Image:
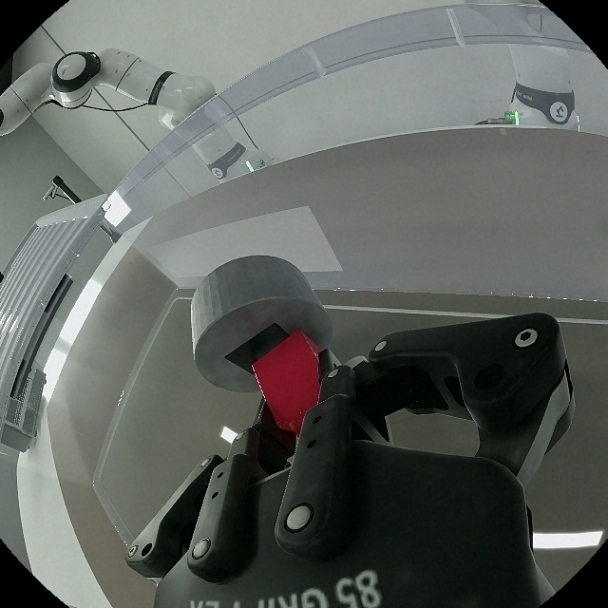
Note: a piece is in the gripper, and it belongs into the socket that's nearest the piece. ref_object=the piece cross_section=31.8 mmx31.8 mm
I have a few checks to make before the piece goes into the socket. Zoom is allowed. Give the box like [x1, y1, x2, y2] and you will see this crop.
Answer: [200, 240, 410, 450]
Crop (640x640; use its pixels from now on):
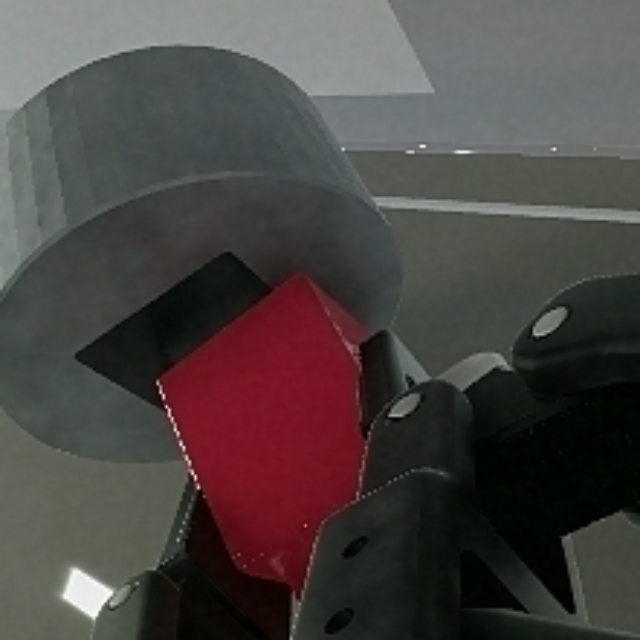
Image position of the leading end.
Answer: (273, 361)
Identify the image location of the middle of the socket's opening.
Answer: (202, 346)
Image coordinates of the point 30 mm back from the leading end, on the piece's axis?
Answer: (344, 497)
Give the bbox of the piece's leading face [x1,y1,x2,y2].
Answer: [152, 269, 380, 434]
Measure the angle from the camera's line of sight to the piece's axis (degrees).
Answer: 55.6°
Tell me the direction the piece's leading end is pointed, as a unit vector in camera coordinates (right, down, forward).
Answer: [-0.40, -0.61, 0.68]
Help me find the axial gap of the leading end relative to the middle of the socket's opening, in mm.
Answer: 4 mm
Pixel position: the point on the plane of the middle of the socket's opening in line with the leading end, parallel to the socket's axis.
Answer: (266, 344)
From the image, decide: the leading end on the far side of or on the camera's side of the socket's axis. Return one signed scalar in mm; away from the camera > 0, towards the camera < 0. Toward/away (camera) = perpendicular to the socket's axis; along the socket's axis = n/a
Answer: 6
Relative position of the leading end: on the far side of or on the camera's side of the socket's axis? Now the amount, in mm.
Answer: Far side, 6 mm
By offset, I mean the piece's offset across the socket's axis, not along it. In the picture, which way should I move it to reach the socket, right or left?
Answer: left
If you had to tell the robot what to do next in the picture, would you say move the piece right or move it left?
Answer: I'd say move it left.
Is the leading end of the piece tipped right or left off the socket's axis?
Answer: Left
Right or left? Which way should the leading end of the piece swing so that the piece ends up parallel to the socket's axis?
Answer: Right
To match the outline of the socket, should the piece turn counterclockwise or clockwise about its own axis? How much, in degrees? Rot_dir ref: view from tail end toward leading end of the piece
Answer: Clockwise, 1.5°
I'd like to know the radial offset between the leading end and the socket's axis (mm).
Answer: 12 mm
